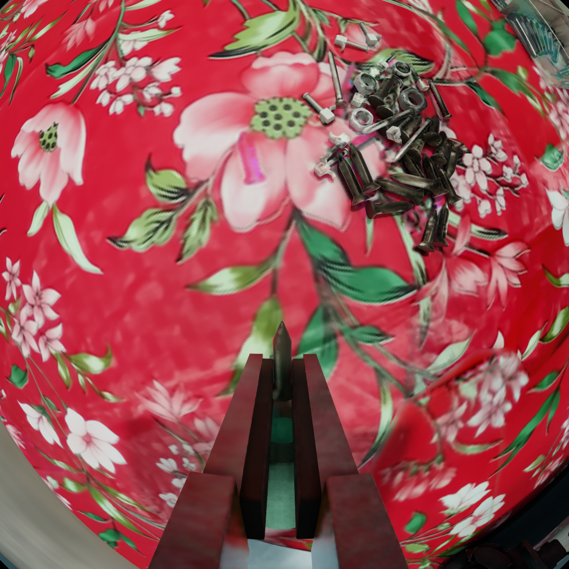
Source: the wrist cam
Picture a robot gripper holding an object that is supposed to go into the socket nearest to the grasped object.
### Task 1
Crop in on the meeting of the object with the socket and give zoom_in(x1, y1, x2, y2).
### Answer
zoom_in(190, 250, 400, 460)
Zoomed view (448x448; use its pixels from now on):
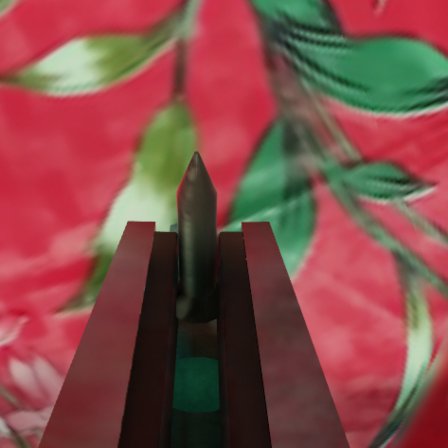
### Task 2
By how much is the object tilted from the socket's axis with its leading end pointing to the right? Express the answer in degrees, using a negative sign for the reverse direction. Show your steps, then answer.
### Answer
Leading end at (197, 299)
20 mm back along its center line: (196, 183)
If it were straight, that would be at (200, 156)
The difference has a component of 2.6 px to the left
At about 8.64 px/mm, that's 2.6 / 8.64 = 0.3 mm
Its tail end leans asin(0.3 / 20) = 1° that way, so its leading end points to the right
Final answer: 1
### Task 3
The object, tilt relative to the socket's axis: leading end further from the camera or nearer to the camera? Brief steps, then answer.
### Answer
If it were straight, the object would be seen about 60° from end-on
It's seen about 40° from end-on
Its tail end leans 60 - 40 = 20° nearer to the camera, so its leading end points further from the camera
Final answer: further
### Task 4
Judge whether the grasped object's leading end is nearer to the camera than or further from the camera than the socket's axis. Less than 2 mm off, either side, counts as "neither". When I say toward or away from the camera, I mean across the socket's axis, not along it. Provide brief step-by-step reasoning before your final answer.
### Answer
Leading end at (197, 299), socket at (197, 383)
Gap along the axis ≈ 6.9 mm
Pushed straight in, it lands at (197, 342)
Its miss has a component of 40.6 px further from the camera
Scale that way ≈ 4.37 px/mm
Offset = 40.6 / 4.37 = 9.3 mm
Final answer: further
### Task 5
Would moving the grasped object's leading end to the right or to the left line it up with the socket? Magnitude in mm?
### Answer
right, 0.2 mm
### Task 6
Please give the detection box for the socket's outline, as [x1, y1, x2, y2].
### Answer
[150, 357, 244, 412]
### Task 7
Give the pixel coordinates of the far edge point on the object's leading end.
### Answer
(197, 277)
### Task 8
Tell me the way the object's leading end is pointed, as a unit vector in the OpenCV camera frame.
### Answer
[0.00, 0.89, 0.46]
